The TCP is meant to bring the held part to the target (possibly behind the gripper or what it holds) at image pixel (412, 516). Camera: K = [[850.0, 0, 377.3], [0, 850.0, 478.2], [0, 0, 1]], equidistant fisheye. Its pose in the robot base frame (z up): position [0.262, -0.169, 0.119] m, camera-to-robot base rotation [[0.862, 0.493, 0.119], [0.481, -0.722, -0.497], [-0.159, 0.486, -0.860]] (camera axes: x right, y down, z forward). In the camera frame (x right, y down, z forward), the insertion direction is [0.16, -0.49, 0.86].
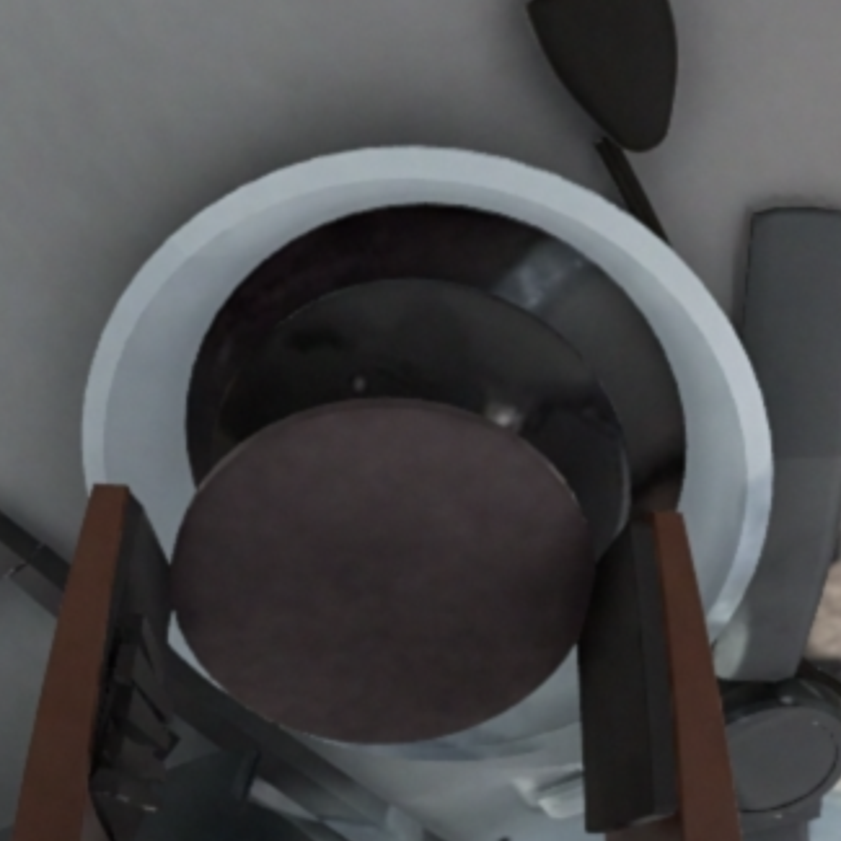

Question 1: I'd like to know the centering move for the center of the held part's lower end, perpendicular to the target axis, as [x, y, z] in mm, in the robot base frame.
[1.5, 1.1, 0.0]
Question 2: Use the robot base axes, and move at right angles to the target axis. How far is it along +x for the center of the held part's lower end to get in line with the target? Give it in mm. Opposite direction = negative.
+1.5
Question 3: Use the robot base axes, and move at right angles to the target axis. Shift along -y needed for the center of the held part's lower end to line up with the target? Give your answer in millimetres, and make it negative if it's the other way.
-1.1
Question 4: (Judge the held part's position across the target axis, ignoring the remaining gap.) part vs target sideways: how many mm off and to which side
1.8 mm, left
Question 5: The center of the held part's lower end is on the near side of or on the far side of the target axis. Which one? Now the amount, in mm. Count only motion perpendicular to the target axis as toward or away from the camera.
0.6 mm to the far side
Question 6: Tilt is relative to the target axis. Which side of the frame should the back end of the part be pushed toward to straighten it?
Left
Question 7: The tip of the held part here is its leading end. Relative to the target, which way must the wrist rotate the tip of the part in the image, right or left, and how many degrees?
Right, 10 degrees
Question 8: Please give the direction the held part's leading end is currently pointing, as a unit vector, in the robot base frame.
[-0.16, -0.07, -0.98]
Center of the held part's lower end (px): (383, 584)
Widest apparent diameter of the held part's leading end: 414 px
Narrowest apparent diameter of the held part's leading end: 331 px
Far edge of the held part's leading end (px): (348, 725)
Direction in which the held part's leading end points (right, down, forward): [-0.02, -0.51, 0.86]
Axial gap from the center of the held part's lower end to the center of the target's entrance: 17.9 mm
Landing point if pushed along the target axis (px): (400, 516)
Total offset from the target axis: 1.9 mm
